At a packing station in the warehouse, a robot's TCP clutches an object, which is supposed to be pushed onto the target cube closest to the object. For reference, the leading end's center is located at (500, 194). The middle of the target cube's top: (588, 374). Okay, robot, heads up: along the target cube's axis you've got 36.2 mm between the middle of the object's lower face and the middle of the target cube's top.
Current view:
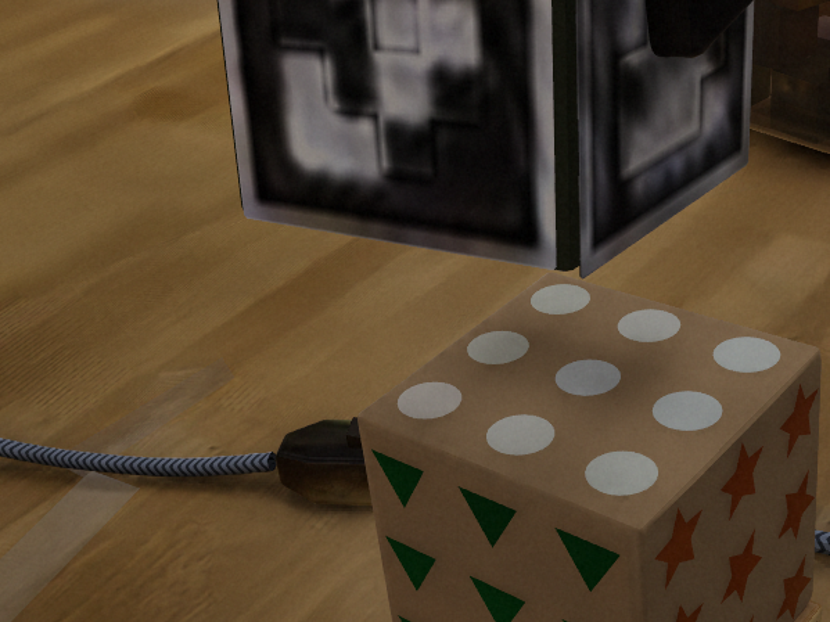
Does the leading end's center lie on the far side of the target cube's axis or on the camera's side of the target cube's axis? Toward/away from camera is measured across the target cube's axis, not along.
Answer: camera's side
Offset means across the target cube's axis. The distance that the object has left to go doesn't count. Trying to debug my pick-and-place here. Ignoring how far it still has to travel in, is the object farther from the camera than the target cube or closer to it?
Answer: Closer
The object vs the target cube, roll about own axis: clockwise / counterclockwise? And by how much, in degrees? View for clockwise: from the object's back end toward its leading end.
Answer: counterclockwise, 6 degrees
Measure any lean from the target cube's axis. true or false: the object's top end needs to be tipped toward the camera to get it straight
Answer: true
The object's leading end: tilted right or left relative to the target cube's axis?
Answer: left
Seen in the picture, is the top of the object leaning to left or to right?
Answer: right
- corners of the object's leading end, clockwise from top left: (239, 223), (447, 126), (748, 164), (571, 287)
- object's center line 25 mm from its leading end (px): (494, 25)
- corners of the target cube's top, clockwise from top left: (355, 407), (548, 266), (821, 341), (642, 519)
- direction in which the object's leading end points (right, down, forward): [0.07, 0.91, 0.41]
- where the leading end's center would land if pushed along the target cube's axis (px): (519, 395)
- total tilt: 7 degrees
